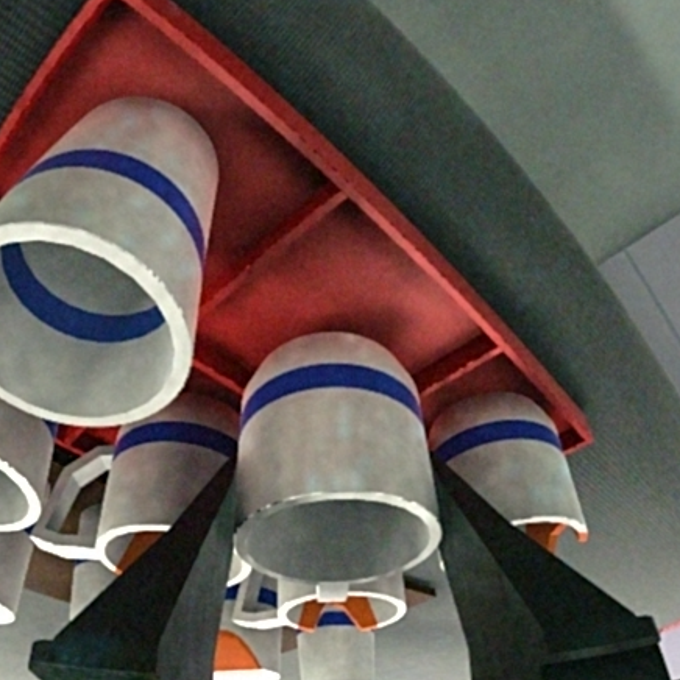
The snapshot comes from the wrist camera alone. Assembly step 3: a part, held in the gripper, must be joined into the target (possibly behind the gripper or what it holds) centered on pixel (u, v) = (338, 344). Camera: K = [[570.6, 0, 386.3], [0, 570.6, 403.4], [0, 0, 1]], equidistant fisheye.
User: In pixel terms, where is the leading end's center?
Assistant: [329, 385]
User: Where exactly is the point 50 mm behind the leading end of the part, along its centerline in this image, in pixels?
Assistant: [336, 520]
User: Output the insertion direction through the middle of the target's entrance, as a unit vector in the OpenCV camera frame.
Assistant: [-0.09, -0.77, 0.63]
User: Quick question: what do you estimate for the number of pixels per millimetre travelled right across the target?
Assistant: 3.2
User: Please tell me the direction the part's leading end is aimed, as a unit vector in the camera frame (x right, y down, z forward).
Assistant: [-0.10, -0.76, 0.64]
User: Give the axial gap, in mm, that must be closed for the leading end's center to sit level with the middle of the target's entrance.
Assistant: 4.9 mm
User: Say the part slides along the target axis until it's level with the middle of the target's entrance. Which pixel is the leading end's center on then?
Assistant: [329, 375]
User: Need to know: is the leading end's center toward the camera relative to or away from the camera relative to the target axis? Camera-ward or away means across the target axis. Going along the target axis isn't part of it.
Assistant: Away
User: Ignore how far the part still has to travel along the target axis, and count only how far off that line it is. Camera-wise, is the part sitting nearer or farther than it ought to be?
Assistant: farther
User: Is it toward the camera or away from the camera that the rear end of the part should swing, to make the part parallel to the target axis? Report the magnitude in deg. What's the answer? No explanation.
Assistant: Away, 1°
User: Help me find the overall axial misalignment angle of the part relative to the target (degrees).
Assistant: 1°
